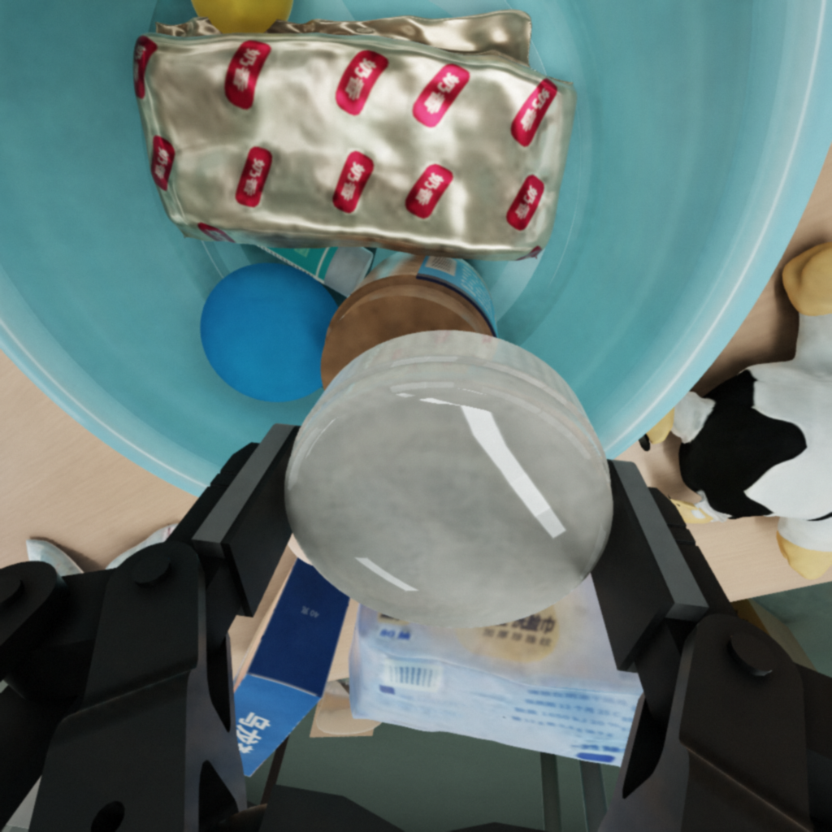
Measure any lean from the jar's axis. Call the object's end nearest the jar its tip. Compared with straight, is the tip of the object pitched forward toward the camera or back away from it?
The tip is pitched back away from the camera.
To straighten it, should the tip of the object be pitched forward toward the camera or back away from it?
The tip should be pitched forward toward the camera.
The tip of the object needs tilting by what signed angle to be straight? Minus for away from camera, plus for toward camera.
+3°
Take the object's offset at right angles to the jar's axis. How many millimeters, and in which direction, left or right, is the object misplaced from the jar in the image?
16.6 mm, right
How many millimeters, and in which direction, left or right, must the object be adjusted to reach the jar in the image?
16.6 mm, left
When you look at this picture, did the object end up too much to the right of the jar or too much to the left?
right
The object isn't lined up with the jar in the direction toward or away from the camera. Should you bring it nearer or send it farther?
Farther
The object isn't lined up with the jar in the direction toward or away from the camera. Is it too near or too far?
Too near
